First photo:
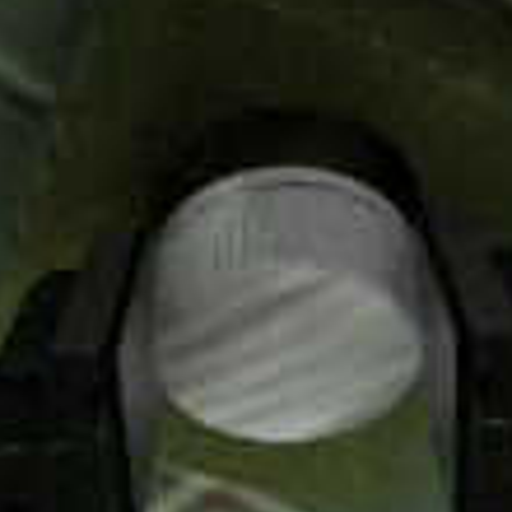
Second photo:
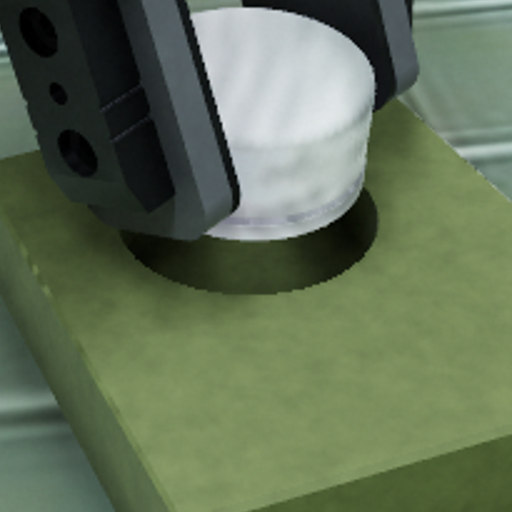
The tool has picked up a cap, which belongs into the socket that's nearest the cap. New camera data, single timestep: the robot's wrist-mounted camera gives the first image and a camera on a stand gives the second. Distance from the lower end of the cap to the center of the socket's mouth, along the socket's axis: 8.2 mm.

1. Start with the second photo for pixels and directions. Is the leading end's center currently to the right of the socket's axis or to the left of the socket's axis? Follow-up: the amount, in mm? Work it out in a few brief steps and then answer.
Leading end at [243, 165], socket at [245, 214]
Gap along the axis ≈ 8.2 mm
Pushed straight in, it lands at [243, 214]
Its miss has a component of 1.7 px left
Scale that way ≈ 7.41 px/mm
Offset = 1.7 / 7.41 = 0.2 mm
=> Left, 0.2 mm

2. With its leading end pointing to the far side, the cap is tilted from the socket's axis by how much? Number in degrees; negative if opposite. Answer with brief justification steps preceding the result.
If it were straight, the cap would be seen about 56° from end-on
It's seen about 52° from end-on
Its rear end leans 56 - 52 = 4° to the near side, so its leading end points to the far side
=> 4

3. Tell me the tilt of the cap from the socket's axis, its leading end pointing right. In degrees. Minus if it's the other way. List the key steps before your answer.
Leading end at [243, 165]
10 mm back along its center line: [248, 105]
If it were straight, that would be at [243, 102]
The difference has a component of 4.8 px right
At about 7.78 px/mm, that's 4.8 / 7.78 = 0.6 mm
Its rear end leans asin(0.6 / 10) = 3° that way, so its leading end points left
=> -3
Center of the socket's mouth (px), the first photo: [284, 222]
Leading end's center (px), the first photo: [285, 263]
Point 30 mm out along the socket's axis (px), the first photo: [293, 391]
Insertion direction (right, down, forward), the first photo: [-0.03, -0.51, 0.86]
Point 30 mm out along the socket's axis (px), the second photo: [245, 24]
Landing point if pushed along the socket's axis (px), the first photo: [282, 221]

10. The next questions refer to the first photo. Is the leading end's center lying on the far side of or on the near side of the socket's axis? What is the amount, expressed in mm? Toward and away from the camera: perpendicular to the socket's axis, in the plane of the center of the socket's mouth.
Near side, 0.2 mm

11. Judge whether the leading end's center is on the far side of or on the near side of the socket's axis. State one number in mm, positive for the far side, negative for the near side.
-0.2

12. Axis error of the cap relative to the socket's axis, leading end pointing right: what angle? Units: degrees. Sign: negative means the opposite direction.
1

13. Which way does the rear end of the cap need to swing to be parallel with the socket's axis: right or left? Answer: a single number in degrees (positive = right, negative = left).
1
